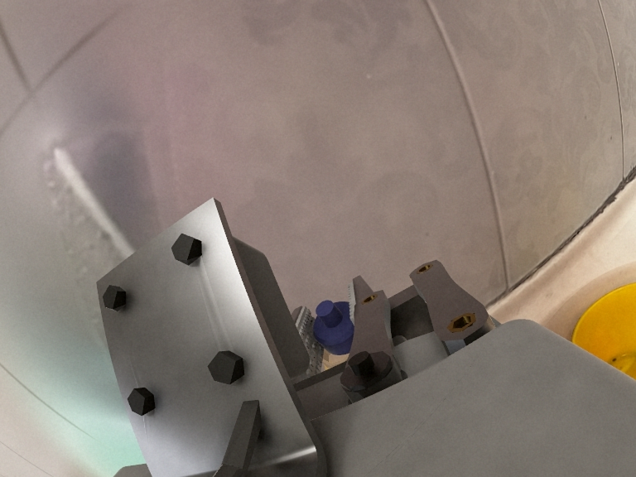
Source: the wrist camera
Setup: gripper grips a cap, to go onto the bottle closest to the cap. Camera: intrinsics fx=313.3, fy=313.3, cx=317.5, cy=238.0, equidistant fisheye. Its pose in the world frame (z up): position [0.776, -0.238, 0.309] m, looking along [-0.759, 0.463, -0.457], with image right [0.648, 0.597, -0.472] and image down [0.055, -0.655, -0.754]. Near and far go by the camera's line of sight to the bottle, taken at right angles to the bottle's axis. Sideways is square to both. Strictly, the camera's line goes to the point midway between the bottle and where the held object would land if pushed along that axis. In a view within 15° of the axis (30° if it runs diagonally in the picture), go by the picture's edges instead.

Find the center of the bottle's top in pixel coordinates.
[336, 349]

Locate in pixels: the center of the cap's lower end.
[344, 333]

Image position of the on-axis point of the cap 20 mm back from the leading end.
[326, 310]

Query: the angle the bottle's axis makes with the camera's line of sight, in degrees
44°

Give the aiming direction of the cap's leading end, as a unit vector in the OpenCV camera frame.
[0.47, 0.71, 0.53]

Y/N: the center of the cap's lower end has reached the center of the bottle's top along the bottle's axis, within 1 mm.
no

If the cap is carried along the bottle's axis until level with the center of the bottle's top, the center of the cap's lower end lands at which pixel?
[351, 342]

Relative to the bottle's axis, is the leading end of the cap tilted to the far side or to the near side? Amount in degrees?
far side, 4°

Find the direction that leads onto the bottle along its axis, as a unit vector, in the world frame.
[0.00, 0.00, -1.00]

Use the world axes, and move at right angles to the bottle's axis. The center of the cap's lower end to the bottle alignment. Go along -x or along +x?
-x

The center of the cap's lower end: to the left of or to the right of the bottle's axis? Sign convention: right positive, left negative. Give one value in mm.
8

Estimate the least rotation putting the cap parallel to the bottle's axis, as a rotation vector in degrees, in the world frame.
[-3, -3, 0]

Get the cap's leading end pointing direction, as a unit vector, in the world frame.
[-0.06, 0.06, -1.00]

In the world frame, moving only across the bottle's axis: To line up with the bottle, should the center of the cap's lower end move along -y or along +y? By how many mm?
-y, 7 mm

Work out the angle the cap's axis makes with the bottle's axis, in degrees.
5°

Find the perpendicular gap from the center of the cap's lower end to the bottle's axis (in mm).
9 mm
